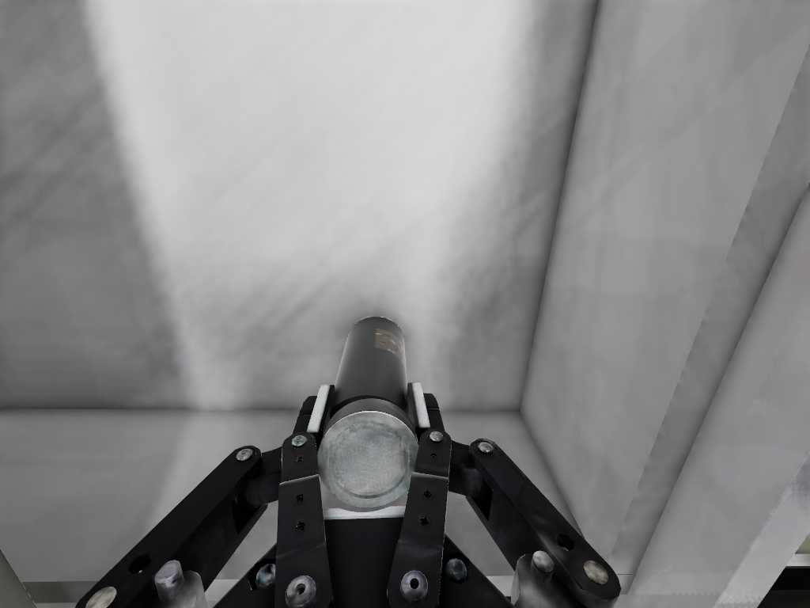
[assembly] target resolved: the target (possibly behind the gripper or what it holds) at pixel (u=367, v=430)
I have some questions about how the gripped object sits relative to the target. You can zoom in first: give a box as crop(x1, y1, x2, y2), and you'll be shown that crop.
crop(260, 320, 440, 500)
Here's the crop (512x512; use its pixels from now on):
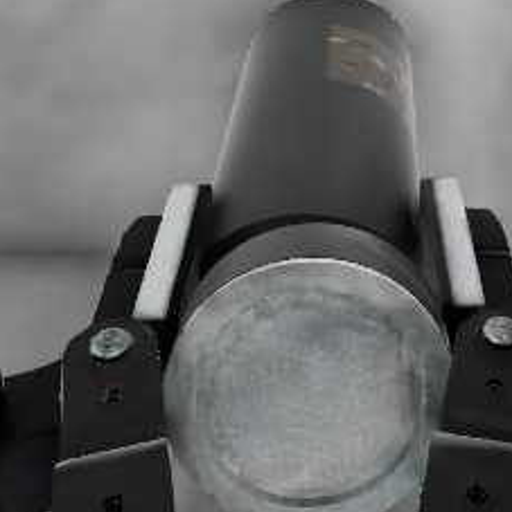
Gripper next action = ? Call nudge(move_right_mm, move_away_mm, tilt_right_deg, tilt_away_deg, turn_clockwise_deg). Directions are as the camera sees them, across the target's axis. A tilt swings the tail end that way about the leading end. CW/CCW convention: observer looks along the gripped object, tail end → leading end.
nudge(-1.9, 4.8, 0, 15, 0)
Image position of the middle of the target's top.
[305, 314]
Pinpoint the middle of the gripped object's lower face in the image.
[313, 350]
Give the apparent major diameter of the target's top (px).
244 px
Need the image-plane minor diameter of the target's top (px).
188 px
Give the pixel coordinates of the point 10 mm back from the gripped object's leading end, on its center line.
[310, 387]
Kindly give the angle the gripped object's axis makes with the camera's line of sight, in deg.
29°
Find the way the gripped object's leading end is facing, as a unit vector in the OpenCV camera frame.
[-0.05, -0.12, 0.99]
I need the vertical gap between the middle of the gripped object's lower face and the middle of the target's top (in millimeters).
12.7 mm
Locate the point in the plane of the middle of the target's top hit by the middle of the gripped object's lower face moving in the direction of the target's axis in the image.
[318, 292]
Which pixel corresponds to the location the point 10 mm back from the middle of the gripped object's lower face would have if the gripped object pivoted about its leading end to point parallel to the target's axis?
[308, 403]
